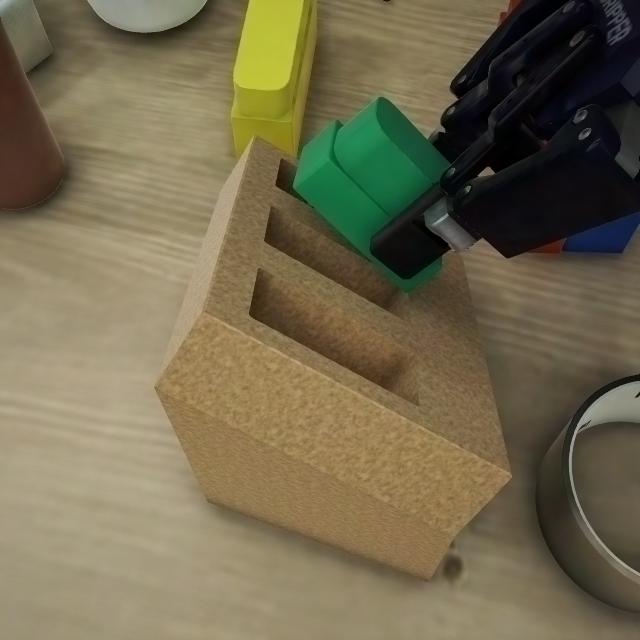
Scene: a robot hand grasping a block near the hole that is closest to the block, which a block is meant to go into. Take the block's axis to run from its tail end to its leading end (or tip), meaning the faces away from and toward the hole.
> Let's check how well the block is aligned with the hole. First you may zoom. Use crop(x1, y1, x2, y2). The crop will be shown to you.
crop(190, 30, 520, 360)
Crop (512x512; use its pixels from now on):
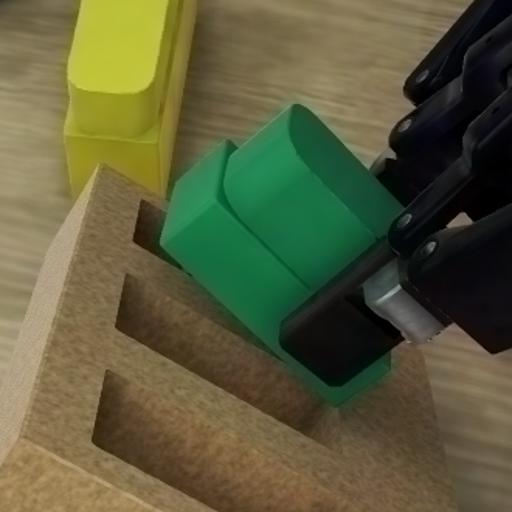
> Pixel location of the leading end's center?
x=255, y=295
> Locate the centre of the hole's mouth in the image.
x=232, y=362
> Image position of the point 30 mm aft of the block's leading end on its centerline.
x=346, y=226
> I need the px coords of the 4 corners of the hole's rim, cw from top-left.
x=125, y=271, x=336, y=392, x=343, y=456, x=114, y=328
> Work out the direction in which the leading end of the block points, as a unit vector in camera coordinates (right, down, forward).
[-0.71, 0.49, 0.51]
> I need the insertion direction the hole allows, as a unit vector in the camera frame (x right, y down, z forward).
[-0.52, 0.72, 0.45]
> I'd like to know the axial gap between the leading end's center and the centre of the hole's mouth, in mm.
12.0 mm
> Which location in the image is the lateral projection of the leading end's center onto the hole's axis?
x=259, y=325
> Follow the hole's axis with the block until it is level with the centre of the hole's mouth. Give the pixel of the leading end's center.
x=230, y=331
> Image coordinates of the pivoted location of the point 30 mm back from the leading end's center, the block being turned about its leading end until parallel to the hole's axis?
x=322, y=199
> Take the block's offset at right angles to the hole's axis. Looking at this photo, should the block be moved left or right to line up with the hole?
It should be moved right.
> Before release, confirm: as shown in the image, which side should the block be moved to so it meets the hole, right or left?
Right
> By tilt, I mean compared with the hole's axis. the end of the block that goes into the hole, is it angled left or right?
left
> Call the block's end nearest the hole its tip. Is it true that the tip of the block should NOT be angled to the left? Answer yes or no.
yes
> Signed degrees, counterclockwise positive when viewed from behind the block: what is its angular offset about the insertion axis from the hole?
+2
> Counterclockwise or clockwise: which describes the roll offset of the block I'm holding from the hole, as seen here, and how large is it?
Counterclockwise, 2°.
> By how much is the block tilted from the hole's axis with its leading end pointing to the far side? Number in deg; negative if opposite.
5
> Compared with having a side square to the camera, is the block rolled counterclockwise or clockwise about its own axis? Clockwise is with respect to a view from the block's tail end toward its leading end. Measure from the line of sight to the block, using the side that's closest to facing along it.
counterclockwise
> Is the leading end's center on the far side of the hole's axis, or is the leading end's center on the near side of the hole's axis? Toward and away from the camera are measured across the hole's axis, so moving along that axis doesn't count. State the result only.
far side
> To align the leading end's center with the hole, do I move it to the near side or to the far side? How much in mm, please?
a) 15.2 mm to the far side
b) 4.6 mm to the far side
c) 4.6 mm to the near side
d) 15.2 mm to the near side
d
